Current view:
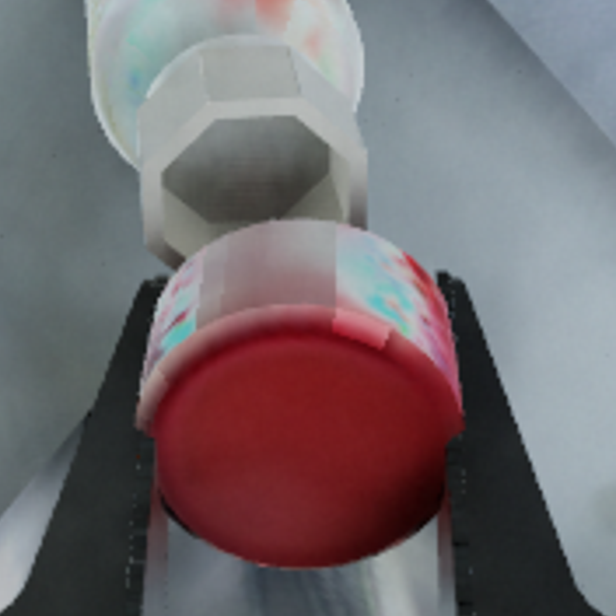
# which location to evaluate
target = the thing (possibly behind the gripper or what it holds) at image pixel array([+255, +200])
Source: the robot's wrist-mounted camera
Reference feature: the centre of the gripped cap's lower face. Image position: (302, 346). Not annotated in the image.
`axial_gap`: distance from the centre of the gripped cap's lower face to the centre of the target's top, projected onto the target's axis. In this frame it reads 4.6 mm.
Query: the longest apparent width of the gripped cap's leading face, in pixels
305

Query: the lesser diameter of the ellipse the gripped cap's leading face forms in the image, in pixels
253

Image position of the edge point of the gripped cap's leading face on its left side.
(153, 367)

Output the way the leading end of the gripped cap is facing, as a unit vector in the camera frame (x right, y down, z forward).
[0.05, -0.49, 0.87]

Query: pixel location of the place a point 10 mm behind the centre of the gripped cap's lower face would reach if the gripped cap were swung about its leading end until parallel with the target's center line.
(320, 422)

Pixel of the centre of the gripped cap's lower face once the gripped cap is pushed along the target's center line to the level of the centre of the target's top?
(295, 315)

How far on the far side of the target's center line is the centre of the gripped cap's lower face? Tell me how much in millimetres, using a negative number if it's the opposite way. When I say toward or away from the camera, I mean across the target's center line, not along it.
10.5

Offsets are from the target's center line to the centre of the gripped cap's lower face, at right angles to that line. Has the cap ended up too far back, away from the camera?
Yes

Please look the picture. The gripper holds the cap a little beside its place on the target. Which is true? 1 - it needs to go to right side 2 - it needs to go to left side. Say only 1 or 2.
2

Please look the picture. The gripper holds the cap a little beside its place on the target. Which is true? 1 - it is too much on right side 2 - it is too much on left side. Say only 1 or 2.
1

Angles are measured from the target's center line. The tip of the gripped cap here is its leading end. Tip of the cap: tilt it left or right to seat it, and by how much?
Left by 8°

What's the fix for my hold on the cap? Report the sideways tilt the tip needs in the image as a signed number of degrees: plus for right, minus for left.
-8°
